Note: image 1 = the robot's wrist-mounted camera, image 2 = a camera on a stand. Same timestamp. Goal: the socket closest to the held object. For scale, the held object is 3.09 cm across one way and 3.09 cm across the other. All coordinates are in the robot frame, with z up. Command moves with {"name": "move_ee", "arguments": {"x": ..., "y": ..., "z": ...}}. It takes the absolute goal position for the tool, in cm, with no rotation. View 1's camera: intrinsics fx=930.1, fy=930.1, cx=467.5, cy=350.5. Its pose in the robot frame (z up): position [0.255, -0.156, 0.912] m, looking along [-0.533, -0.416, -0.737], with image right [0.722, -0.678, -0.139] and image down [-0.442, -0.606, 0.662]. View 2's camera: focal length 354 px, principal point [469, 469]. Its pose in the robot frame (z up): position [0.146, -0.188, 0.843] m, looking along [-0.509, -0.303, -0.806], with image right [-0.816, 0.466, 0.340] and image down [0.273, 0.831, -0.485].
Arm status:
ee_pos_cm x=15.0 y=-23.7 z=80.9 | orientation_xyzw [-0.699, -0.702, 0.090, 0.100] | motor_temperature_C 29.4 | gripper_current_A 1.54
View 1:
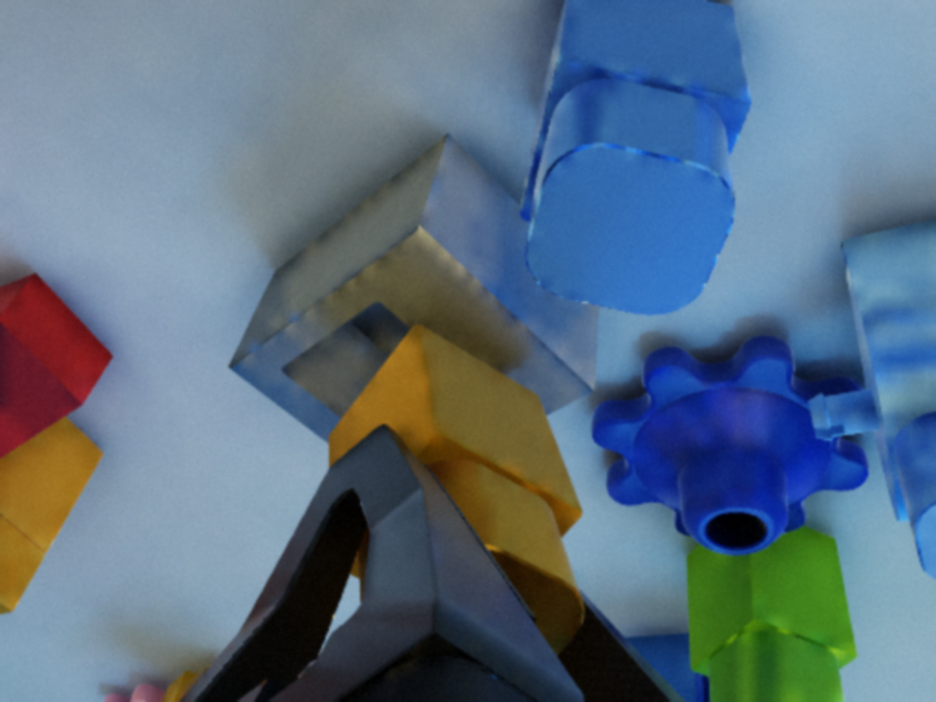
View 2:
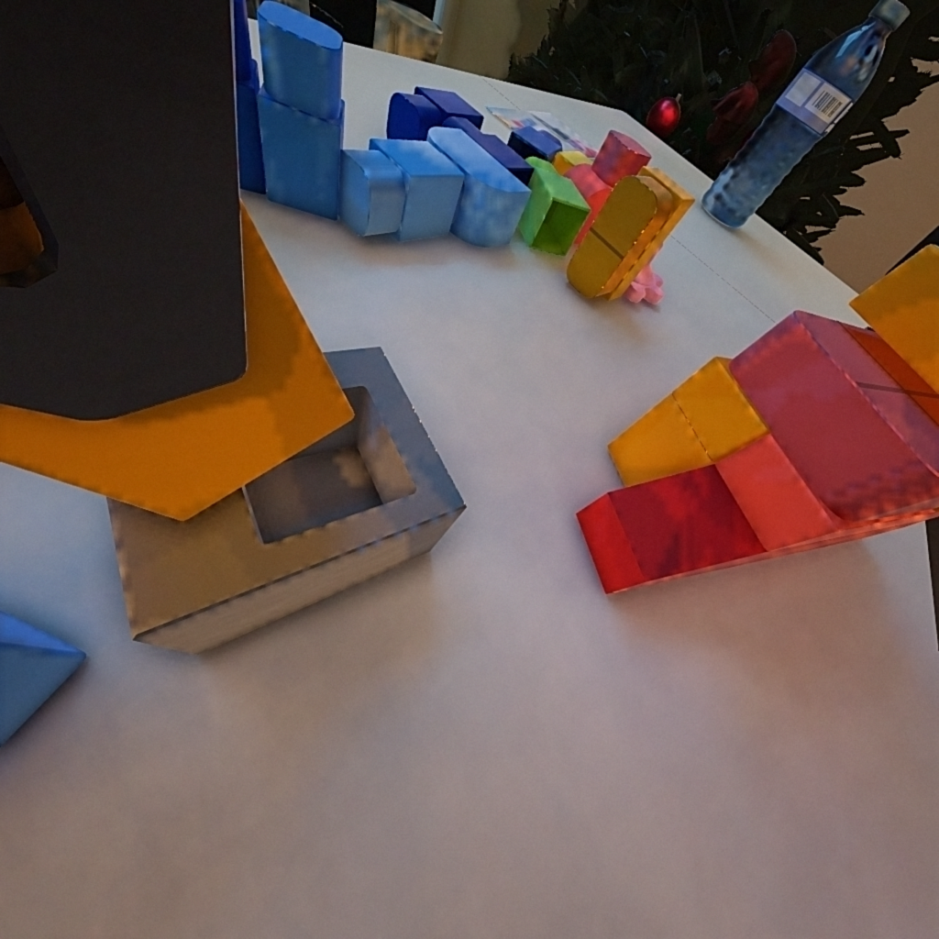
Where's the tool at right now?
x=15.0 y=-23.7 z=80.9
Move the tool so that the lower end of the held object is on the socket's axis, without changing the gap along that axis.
{"name": "move_ee", "arguments": {"x": 13.7, "y": -23.1, "z": 80.9}}
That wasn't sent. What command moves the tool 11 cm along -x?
{"name": "move_ee", "arguments": {"x": 4.0, "y": -23.7, "z": 80.9}}
